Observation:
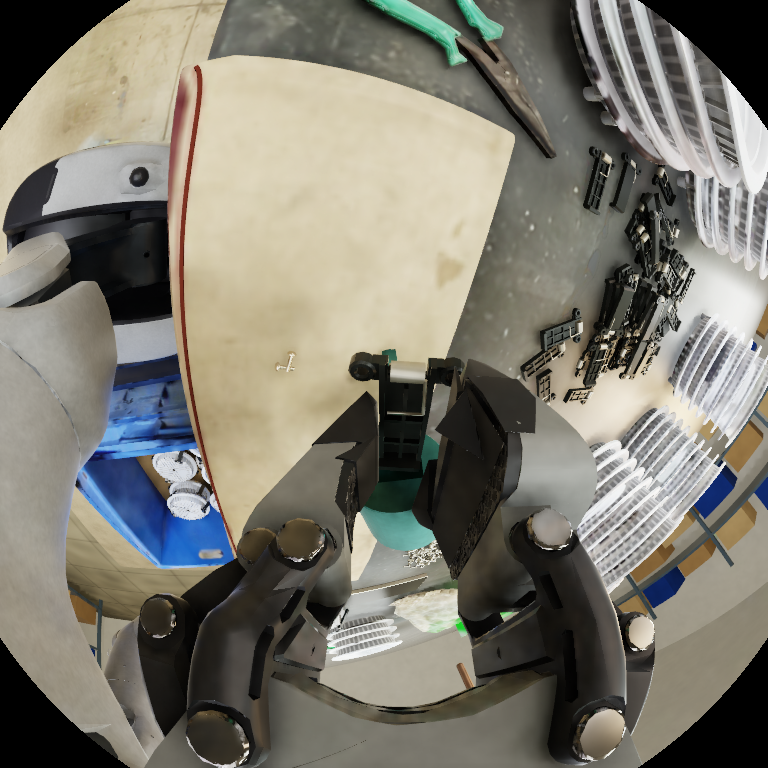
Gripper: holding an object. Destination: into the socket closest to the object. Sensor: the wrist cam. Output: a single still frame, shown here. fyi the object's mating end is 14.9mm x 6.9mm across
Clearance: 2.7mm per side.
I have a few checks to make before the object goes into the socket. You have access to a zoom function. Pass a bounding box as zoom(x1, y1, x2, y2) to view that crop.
zoom(310, 320, 490, 500)
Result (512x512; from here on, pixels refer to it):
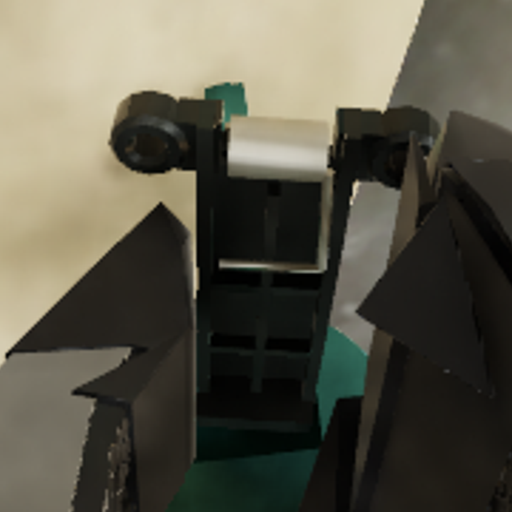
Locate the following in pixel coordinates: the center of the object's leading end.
[254, 406]
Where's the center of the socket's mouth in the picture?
[242, 418]
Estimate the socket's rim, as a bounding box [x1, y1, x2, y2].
[167, 372, 323, 465]
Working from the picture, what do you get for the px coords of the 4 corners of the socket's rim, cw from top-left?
[168, 390], [314, 372], [323, 447], [167, 465]
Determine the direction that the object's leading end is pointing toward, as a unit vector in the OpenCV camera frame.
[-0.01, 0.70, 0.71]
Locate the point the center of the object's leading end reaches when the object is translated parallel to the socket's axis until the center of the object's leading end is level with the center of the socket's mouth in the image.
[257, 422]
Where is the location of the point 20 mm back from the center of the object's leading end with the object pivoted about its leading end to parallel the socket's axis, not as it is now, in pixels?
[231, 307]
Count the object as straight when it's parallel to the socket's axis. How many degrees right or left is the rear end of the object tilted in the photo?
9.2° right.
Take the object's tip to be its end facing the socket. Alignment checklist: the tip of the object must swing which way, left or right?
right
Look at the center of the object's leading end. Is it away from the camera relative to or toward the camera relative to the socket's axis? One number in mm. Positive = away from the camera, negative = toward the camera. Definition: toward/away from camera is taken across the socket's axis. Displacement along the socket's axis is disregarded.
-1
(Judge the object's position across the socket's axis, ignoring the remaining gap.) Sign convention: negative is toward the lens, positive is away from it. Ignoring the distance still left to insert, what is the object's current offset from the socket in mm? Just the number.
-1
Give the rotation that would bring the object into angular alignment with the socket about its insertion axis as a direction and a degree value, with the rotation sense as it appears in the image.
anticlockwise 5.9 deg
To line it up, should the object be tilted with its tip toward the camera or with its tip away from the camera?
Tilt it 6.3° with its tip toward the camera.
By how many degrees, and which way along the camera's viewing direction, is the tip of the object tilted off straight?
6.3° away from the camera
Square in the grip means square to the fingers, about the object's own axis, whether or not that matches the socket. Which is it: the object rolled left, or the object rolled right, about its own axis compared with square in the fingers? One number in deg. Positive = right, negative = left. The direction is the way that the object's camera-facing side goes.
-1.0
